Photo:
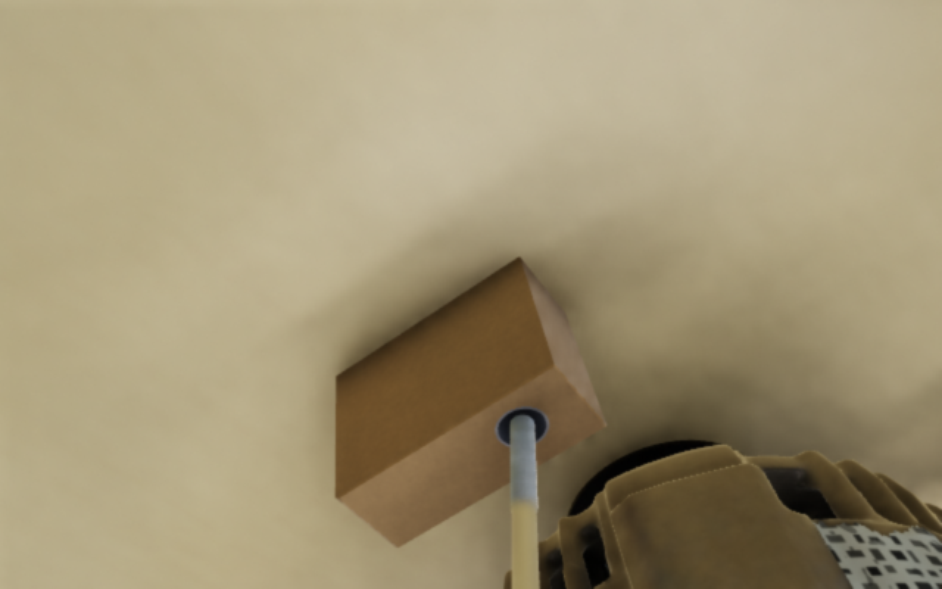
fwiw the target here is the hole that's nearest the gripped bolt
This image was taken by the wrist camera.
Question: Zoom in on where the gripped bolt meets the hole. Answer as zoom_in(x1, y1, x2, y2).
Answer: zoom_in(430, 370, 620, 560)
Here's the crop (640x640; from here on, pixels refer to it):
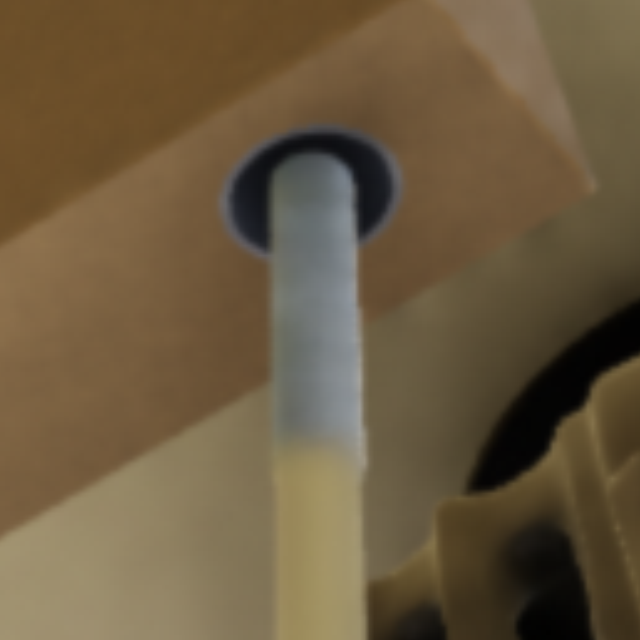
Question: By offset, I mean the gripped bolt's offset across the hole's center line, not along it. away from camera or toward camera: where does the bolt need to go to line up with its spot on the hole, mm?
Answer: away from camera, 2.1 mm
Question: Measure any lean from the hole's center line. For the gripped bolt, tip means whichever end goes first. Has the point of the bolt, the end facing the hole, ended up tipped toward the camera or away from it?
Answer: Away from it
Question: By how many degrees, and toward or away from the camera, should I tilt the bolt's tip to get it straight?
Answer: 6 degrees, toward the camera.
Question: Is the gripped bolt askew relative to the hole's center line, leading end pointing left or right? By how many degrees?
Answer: 8° right
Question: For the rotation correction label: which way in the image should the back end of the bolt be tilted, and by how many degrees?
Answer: Right, 8°
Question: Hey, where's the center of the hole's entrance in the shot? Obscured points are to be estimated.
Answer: (311, 195)
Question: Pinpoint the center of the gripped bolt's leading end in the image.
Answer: (311, 177)
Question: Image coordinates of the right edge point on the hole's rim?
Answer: (392, 175)
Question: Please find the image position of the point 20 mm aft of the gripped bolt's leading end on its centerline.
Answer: (316, 414)
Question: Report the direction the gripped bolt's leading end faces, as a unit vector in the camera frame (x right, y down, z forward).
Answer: [0.04, -0.49, 0.87]
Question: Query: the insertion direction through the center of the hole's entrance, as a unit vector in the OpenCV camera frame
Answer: [-0.12, -0.55, 0.83]
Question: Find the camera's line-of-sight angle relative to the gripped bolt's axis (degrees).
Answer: 38
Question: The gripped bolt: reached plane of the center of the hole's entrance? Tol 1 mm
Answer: Yes
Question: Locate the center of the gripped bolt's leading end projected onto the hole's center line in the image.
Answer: (313, 204)
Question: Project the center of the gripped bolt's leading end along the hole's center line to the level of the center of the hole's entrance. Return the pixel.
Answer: (309, 168)
